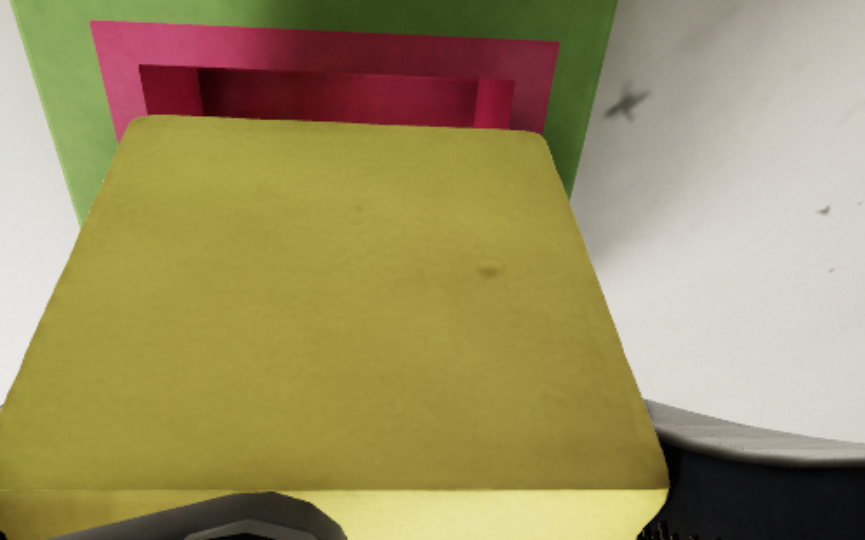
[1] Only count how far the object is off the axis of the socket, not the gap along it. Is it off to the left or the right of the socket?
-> right
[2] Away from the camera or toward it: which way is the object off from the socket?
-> away
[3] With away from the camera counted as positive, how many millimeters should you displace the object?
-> -1.6 mm
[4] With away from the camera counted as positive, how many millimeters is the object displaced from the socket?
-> 1.6 mm
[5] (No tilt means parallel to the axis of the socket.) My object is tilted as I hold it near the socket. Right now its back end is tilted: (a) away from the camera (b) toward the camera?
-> a
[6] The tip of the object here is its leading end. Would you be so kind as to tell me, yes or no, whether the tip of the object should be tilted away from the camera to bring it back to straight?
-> Yes
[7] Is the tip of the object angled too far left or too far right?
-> Too far left
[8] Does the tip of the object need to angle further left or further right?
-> Further right
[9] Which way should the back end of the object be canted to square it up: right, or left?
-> It should be canted left.
